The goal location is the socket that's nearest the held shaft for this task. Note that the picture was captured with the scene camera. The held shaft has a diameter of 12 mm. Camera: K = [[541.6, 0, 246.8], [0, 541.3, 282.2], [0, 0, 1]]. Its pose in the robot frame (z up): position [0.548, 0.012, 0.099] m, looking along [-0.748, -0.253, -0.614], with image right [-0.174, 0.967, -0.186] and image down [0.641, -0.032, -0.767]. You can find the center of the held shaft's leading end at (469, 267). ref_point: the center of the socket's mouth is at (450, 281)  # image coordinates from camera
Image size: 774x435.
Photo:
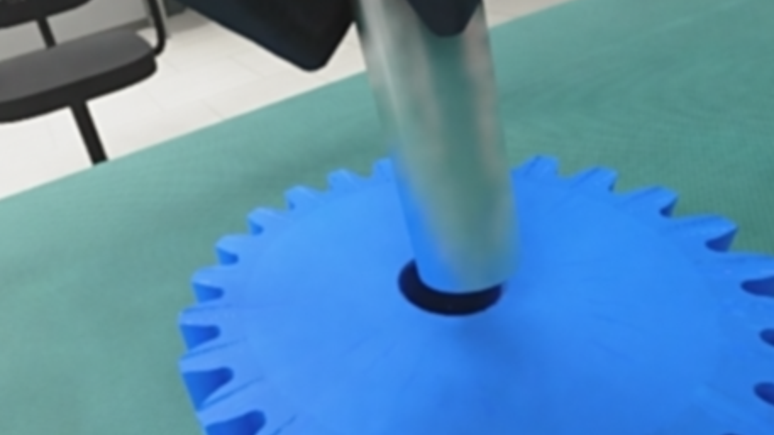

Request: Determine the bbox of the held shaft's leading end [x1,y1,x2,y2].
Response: [419, 242, 523, 295]
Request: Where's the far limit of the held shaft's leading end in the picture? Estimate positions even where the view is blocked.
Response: (472, 243)
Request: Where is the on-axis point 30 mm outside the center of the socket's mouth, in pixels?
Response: (462, 70)
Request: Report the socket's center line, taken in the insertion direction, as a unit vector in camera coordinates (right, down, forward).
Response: [0.19, 0.77, 0.61]
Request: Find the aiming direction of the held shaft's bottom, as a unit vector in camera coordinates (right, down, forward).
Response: [0.35, 0.83, 0.43]
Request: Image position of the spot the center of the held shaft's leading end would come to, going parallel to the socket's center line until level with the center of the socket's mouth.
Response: (465, 316)
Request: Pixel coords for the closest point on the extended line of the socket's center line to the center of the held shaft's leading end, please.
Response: (453, 232)
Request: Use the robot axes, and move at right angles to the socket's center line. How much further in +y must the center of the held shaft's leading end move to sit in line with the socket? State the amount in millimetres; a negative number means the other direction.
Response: -1
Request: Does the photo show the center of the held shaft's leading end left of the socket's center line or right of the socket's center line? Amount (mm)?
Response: 2 mm right
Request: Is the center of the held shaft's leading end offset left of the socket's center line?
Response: no
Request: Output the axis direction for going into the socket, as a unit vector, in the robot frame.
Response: [0.00, 0.00, -1.00]
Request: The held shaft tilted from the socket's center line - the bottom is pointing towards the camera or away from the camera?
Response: towards
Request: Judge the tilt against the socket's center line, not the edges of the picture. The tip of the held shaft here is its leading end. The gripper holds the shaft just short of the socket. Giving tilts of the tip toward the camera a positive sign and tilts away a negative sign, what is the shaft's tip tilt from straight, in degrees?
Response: +7°
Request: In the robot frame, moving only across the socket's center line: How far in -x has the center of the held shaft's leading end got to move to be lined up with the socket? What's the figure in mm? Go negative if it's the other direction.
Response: +8
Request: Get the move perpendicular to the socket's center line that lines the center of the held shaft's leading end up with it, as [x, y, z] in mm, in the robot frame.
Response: [-7.5, -1.1, 0.0]
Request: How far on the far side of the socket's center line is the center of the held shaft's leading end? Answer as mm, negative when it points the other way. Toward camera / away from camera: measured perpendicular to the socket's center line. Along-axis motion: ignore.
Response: -7
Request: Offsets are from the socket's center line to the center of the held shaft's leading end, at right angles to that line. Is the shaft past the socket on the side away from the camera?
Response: No
